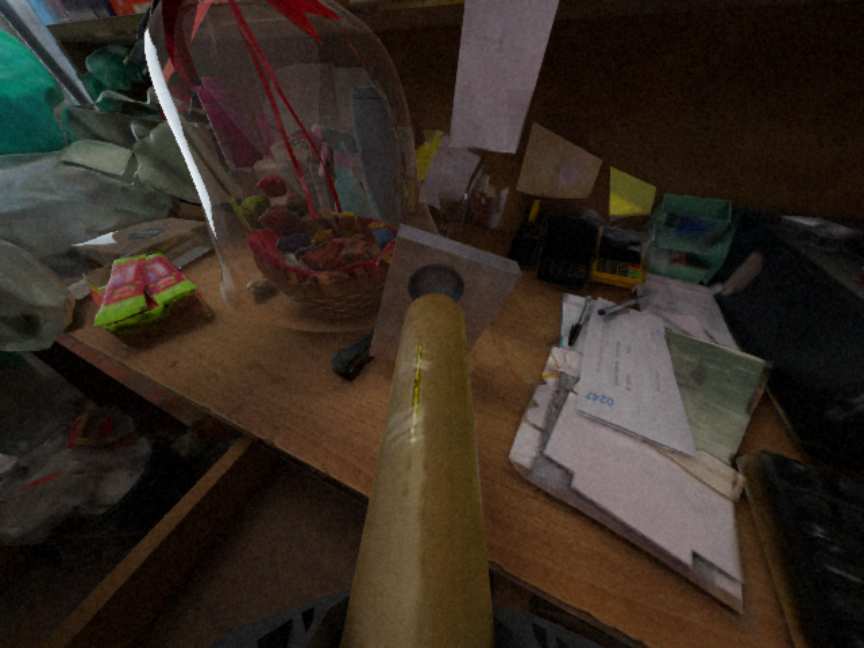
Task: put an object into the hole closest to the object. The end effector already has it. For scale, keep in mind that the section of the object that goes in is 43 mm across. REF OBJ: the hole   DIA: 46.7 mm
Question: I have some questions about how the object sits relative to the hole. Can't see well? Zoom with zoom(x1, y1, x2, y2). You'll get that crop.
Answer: zoom(230, 160, 640, 570)
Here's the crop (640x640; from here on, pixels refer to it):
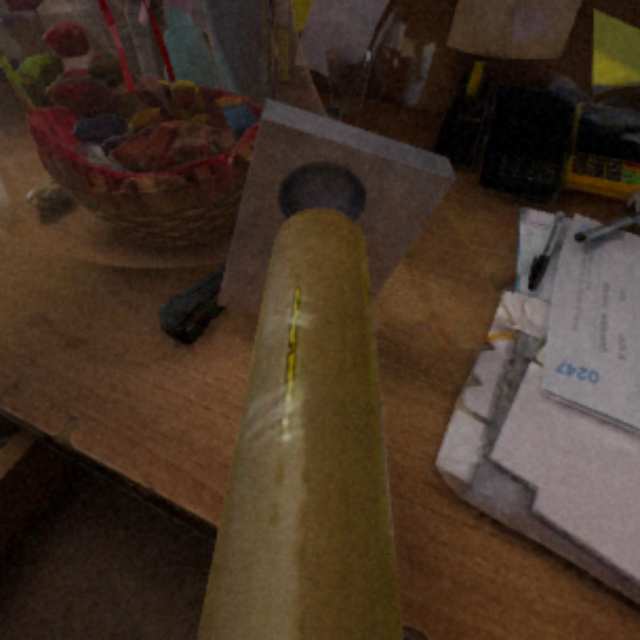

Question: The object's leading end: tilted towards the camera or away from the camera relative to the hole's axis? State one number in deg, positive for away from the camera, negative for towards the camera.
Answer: 3.7

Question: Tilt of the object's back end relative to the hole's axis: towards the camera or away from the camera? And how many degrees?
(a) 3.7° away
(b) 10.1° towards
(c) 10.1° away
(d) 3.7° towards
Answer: d

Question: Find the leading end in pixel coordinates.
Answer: (320,244)

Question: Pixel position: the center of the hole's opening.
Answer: (321,200)

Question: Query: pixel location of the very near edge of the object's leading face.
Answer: (321,208)

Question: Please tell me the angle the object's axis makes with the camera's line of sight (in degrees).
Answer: 38.9

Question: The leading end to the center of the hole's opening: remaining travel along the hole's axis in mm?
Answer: 35.2 mm
